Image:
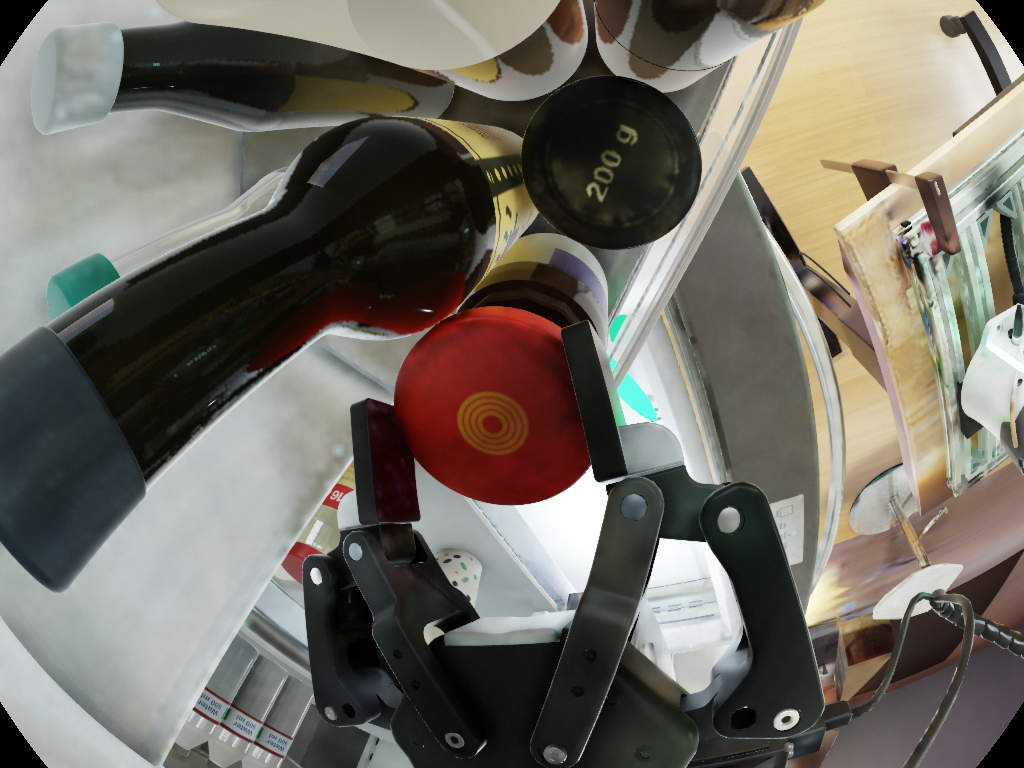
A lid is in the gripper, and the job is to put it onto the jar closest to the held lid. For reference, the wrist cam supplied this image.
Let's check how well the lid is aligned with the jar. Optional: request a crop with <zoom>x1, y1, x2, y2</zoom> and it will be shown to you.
<zoom>360, 200, 680, 520</zoom>
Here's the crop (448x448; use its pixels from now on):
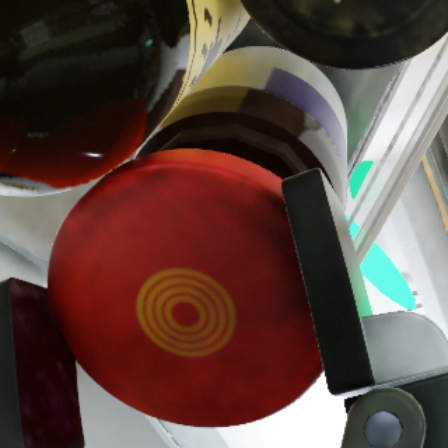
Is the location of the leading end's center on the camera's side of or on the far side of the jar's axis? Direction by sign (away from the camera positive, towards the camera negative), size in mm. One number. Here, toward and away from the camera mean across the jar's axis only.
-6
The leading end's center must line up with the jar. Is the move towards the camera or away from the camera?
away
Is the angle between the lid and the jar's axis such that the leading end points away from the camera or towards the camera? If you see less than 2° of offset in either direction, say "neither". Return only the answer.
away
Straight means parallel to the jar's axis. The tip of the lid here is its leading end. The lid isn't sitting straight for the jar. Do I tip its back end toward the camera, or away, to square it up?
Away
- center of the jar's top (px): x=222, y=228
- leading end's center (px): x=196, y=289
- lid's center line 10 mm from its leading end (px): x=186, y=312
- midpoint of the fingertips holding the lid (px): x=152, y=221
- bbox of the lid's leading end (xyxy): [63, 148, 343, 402]
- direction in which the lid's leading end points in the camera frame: [0.19, -0.42, 0.89]
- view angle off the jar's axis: 31°
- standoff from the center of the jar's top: 37 mm
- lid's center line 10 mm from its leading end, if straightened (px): x=185, y=316
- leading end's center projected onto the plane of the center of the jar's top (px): x=230, y=212
